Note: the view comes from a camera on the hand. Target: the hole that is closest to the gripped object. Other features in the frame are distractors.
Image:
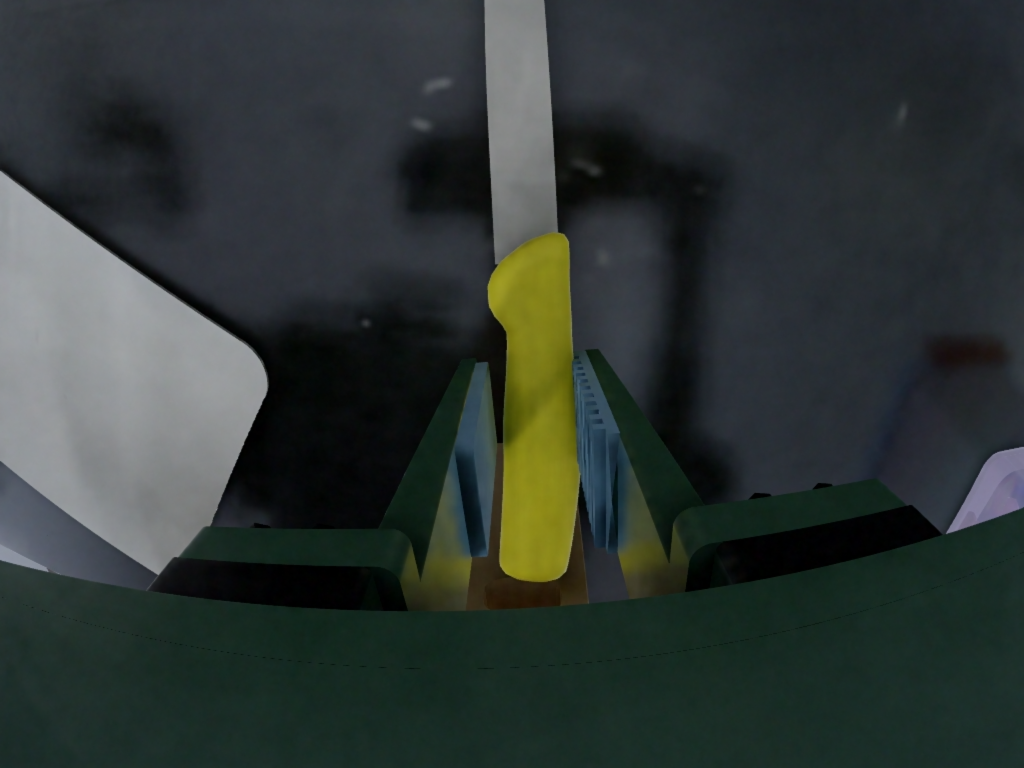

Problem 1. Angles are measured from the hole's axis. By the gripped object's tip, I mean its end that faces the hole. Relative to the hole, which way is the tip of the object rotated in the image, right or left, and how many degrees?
Left, 1.8 degrees
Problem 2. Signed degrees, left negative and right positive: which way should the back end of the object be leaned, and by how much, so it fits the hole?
-1.8°
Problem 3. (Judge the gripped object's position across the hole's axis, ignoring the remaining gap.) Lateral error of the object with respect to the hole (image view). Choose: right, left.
Right
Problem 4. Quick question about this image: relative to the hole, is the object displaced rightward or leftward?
It's displaced rightward.
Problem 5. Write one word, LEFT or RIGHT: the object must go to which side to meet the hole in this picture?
LEFT
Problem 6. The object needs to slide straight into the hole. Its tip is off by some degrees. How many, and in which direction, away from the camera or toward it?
11.7 degrees, toward the camera.
